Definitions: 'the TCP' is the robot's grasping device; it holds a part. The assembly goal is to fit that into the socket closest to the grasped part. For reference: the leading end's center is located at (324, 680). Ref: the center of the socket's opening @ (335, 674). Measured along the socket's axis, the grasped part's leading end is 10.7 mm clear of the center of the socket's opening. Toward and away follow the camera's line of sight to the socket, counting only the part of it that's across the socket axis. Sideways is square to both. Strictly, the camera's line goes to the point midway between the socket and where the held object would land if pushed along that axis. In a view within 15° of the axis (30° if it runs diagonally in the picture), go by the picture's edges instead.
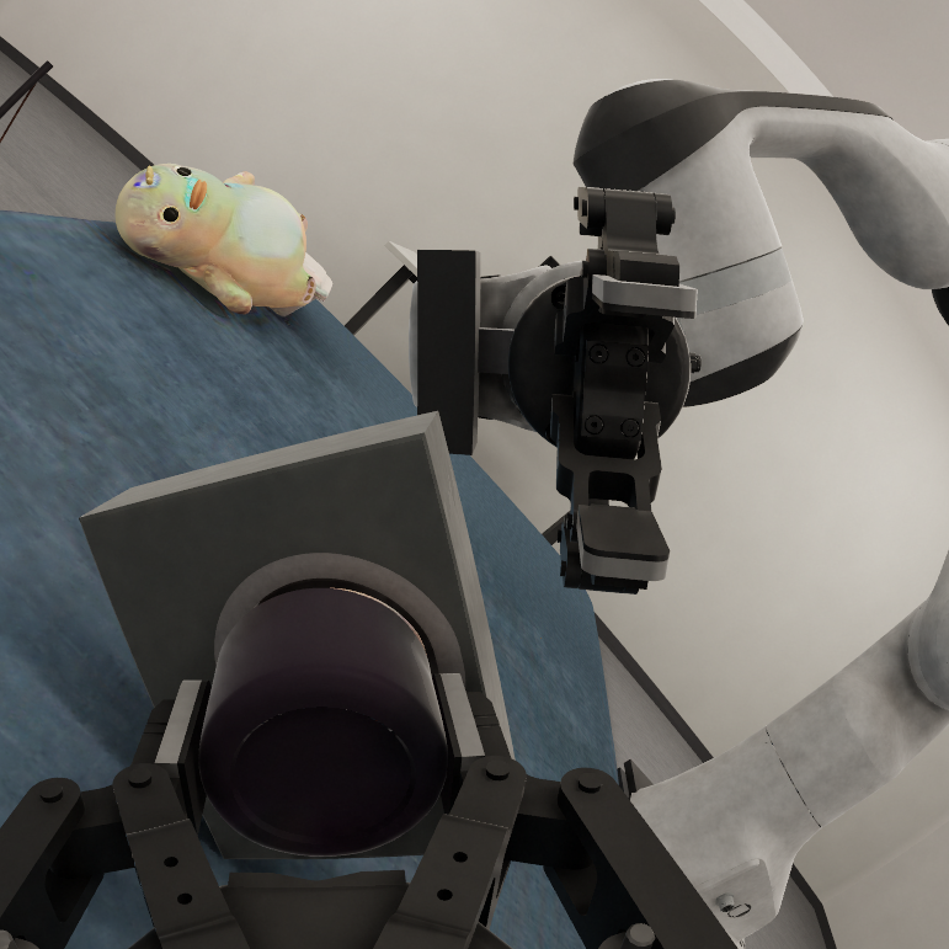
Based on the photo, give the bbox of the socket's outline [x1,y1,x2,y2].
[237, 578, 439, 757]

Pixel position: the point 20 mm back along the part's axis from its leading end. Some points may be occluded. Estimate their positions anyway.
(324, 723)

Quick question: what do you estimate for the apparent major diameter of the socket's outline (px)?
209

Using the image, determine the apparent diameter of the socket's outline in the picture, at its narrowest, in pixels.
171

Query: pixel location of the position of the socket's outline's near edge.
(377, 589)

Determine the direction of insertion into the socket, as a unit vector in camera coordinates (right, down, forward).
[0.26, -0.36, 0.90]

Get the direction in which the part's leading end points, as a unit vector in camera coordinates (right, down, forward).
[0.01, -0.38, 0.93]

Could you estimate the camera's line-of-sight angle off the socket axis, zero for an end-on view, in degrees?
34

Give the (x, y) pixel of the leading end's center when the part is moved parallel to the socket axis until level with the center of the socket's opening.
(334, 661)

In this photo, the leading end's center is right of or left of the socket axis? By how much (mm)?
2.0 mm left

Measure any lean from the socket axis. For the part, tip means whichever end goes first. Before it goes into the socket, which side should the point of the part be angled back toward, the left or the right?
It should be angled back toward the right.

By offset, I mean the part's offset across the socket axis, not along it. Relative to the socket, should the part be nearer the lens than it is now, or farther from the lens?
Farther

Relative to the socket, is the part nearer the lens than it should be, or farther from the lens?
Nearer

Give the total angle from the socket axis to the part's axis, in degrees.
15
